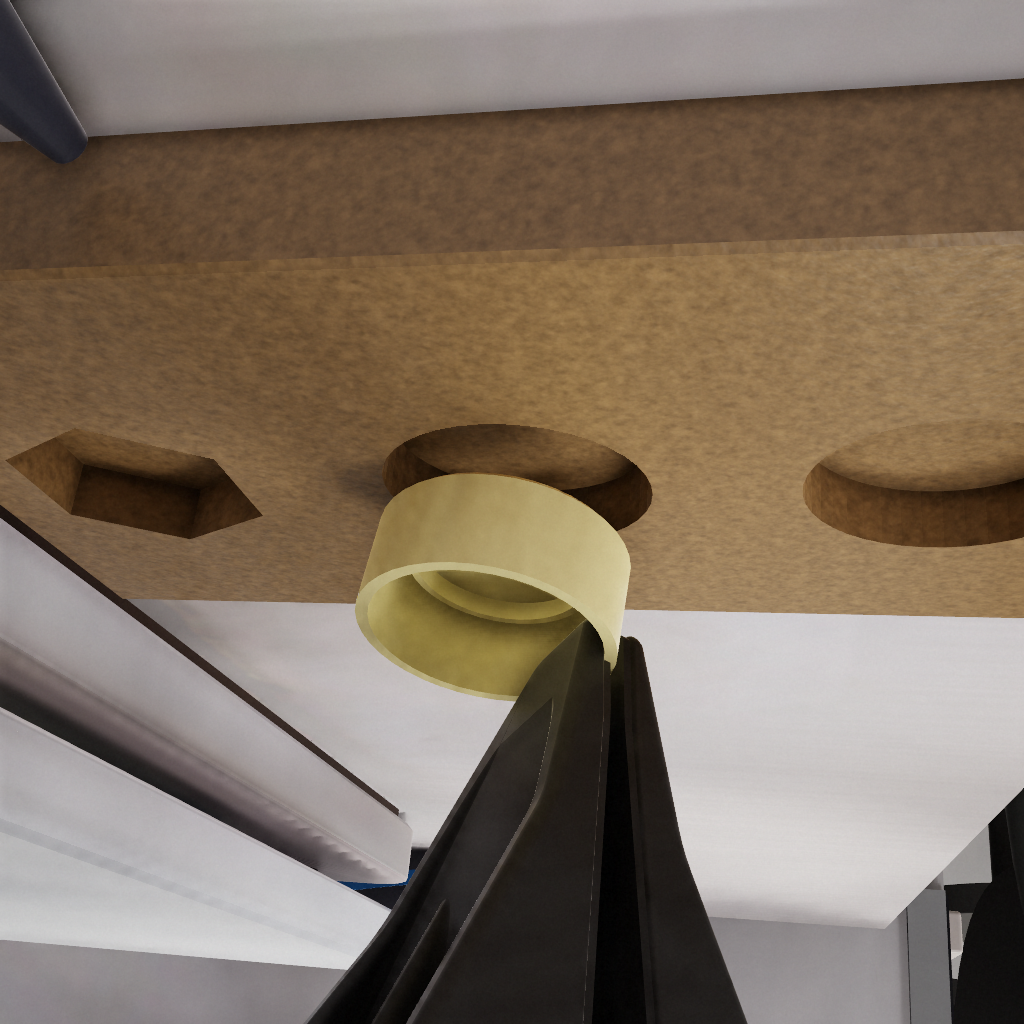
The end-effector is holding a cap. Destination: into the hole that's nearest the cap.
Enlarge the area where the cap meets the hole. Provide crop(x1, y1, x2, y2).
crop(250, 250, 740, 740)
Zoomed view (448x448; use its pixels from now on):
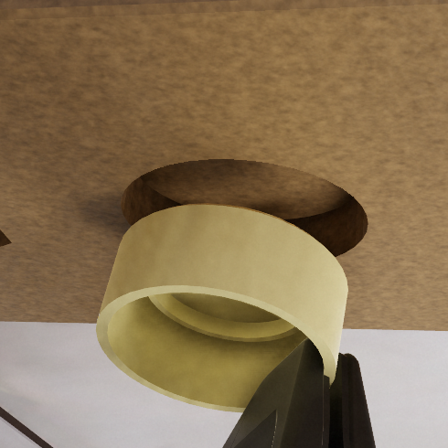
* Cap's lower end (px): (233, 270)
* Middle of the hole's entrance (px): (243, 218)
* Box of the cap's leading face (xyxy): [120, 198, 348, 332]
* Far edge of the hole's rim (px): (238, 266)
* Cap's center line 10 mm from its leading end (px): (219, 334)
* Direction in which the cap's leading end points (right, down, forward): [0.18, -0.80, 0.57]
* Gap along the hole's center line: 6 mm
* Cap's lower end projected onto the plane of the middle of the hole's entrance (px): (237, 229)
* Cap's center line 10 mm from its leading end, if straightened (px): (226, 341)

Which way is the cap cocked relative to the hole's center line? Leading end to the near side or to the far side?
Far side

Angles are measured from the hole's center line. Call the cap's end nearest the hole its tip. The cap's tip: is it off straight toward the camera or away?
Away, by 11°.

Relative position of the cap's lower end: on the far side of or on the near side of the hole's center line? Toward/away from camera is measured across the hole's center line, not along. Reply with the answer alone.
Far side
